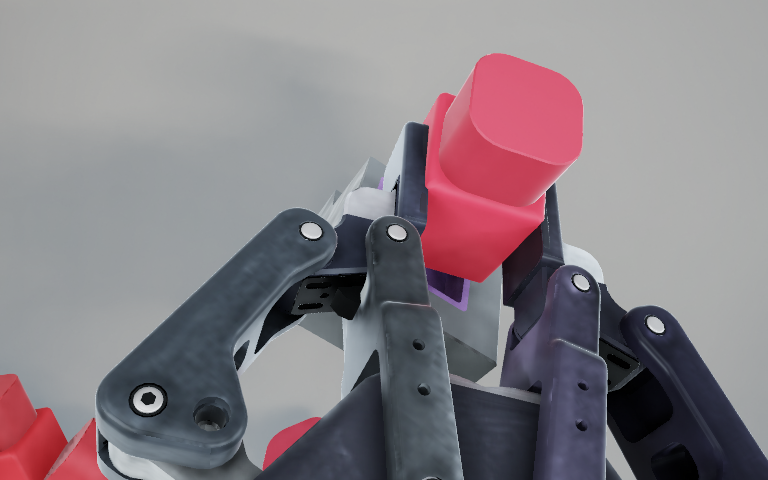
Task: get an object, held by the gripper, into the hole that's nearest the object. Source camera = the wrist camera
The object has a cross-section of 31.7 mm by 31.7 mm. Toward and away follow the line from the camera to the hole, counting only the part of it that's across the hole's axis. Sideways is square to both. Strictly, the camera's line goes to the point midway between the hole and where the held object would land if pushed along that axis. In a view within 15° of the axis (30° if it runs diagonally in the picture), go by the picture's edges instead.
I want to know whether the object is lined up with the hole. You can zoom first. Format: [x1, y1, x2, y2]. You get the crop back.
[340, 30, 670, 360]
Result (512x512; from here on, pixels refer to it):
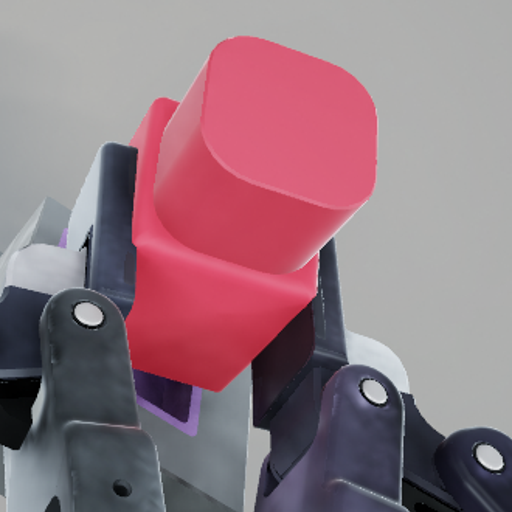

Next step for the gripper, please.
Swing the object's tail end 3.1° right and 22.2° farther from the camera, pivoting on its leading end. Twist it 9.9° clockwise, as seen from its tail end. Move the object 0.07 cm closer to the camera. Then slide it straight in.

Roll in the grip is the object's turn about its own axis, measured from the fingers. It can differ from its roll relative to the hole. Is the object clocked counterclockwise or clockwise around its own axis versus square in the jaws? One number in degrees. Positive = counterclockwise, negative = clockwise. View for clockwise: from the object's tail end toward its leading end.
-1.0

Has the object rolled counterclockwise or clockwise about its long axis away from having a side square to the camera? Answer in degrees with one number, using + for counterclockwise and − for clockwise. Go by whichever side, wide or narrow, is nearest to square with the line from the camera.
24.6
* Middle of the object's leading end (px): (153, 300)
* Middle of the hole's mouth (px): (127, 327)
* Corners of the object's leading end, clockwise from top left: (89, 210), (235, 256), (222, 395), (62, 348)
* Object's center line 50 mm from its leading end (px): (270, 148)
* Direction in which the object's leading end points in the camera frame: [-0.29, 0.44, 0.85]
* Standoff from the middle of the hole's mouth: 0.83 cm
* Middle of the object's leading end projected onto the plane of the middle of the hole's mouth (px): (129, 326)
